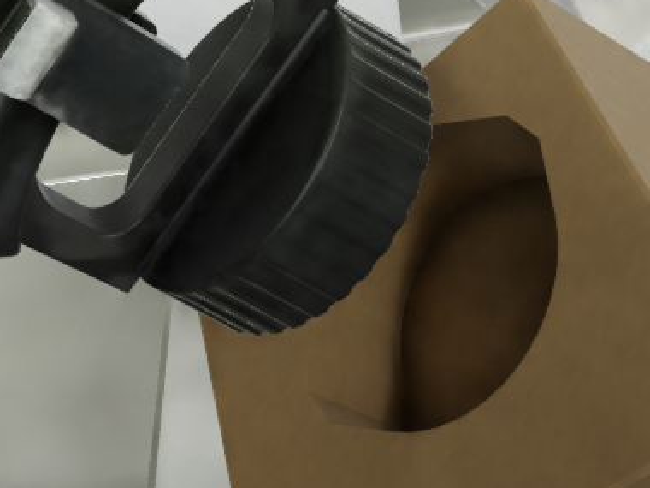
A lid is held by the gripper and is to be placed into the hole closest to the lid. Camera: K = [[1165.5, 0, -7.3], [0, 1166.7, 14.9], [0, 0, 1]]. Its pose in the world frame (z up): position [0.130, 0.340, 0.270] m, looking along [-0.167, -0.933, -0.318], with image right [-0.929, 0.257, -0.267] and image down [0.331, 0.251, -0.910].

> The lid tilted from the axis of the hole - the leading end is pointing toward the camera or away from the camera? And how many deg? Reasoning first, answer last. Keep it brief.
If it were straight, the lid would be seen about 53° from end-on
It's seen about 56° from end-on
Its rear end leans 56 - 53 = 3° away from the camera, so its leading end points toward the camera
Answer: toward, 3°
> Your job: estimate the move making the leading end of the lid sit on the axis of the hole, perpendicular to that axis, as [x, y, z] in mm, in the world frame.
[5.8, -5.0, -5.7]
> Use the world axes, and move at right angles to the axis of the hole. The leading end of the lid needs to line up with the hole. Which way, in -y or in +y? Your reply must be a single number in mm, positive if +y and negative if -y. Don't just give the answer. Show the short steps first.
Move down in the image ≈ 7.3 mm, along [0.71, 0.14, -0.69]
Move away from the camera ≈ 6.1 mm, along [0.10, -0.99, -0.10]
y: 7.3 × 0.14 + 6.1 × -0.99 = -5.0 mm
Answer: -5.0
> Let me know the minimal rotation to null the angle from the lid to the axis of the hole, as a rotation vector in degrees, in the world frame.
[-2, 3, 2]
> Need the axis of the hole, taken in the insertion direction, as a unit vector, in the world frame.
[-0.70, 0.00, -0.71]
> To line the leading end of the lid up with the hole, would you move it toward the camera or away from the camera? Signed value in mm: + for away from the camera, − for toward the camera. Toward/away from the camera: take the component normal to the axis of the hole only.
+6.1
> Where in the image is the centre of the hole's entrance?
x=417, y=270
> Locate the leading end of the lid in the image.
x=303, y=177
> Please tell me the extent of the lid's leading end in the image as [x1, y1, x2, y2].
[195, 30, 434, 336]
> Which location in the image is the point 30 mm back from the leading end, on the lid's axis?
x=190, y=113
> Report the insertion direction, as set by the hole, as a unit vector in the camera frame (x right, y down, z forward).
[0.84, 0.42, 0.34]
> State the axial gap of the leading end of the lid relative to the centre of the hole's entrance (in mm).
43.2 mm
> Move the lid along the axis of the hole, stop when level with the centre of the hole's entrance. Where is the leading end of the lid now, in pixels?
x=450, y=250
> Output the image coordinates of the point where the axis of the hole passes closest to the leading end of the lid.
x=272, y=201
